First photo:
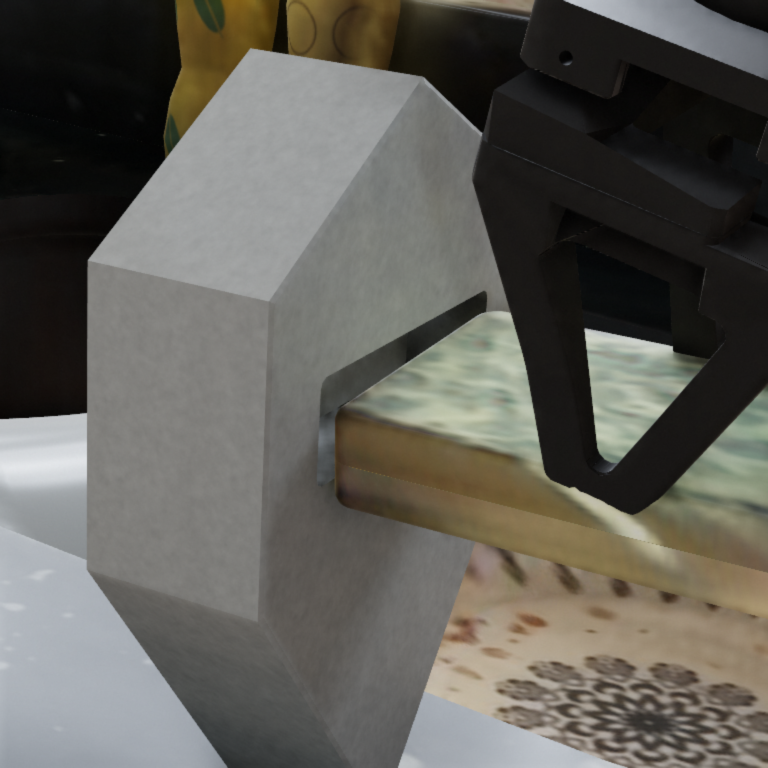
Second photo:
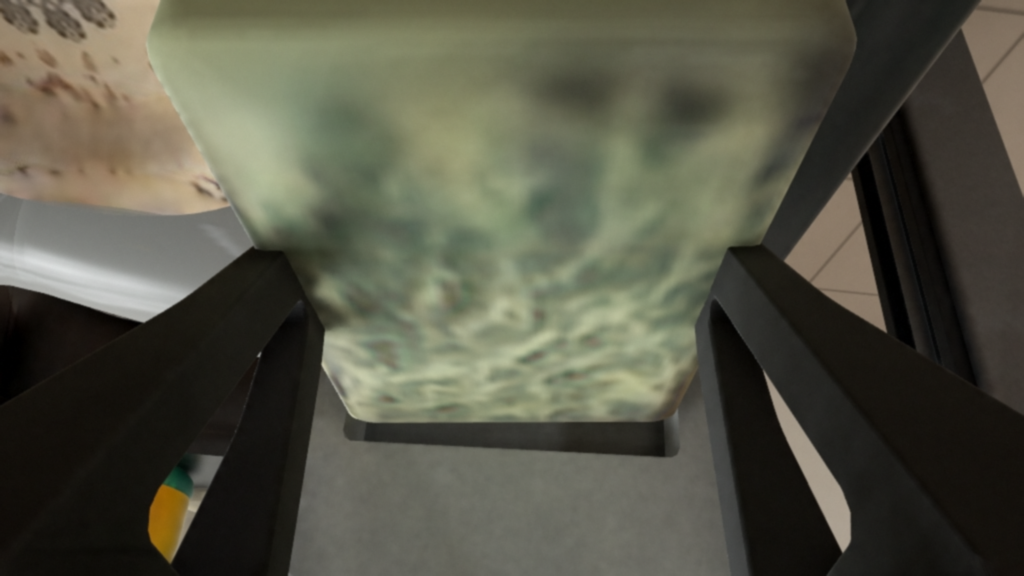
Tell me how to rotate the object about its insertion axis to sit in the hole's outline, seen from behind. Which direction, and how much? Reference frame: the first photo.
Clockwise, 3.5 degrees
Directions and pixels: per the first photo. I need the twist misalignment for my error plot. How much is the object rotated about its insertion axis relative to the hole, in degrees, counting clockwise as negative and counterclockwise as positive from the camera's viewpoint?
3.5°
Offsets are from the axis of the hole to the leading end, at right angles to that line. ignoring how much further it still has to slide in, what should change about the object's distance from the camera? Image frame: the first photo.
make it closer
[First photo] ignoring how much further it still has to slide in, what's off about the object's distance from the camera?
it's too far
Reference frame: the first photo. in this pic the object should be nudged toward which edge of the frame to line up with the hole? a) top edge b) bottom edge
a
